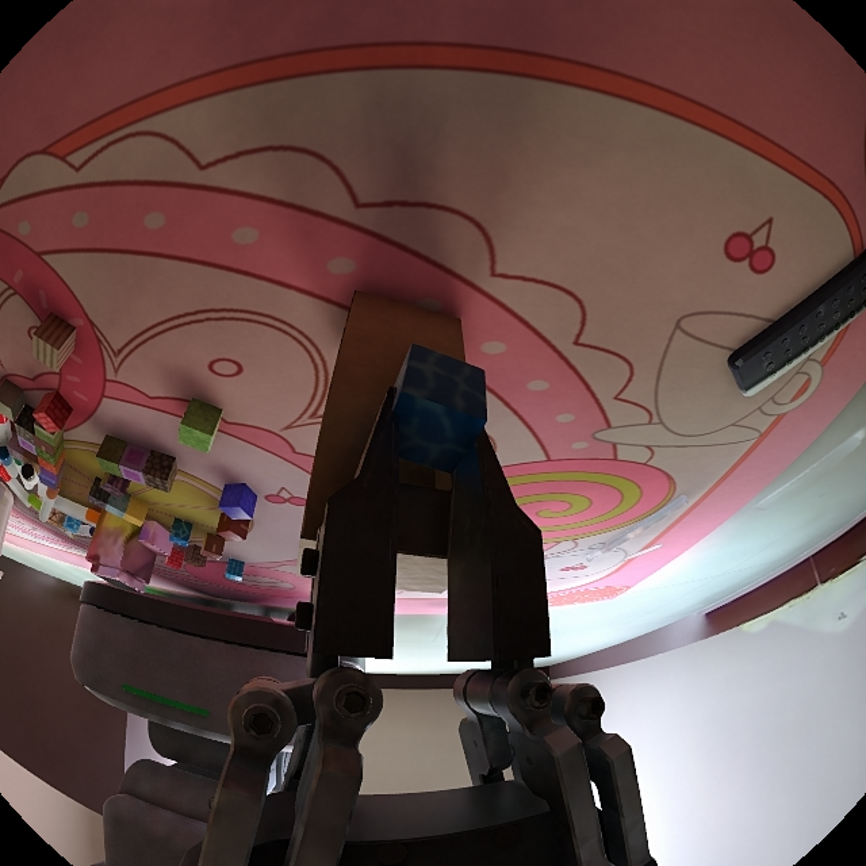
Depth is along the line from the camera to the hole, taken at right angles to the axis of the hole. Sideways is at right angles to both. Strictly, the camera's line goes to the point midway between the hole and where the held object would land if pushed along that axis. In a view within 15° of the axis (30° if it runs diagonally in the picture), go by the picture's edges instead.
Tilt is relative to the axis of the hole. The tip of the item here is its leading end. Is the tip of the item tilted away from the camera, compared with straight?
No

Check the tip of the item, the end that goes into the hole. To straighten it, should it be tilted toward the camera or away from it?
Away from it

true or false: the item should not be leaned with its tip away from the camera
false

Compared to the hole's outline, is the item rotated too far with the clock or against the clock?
with

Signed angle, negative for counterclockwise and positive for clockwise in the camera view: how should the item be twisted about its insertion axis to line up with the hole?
-7°

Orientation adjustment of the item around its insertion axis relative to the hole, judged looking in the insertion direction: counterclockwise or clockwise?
counterclockwise

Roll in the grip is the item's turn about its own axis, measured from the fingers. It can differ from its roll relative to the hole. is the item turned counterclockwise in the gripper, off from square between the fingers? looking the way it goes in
no

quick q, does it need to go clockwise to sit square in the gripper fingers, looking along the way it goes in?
no

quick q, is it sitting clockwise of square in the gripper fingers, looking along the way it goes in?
yes
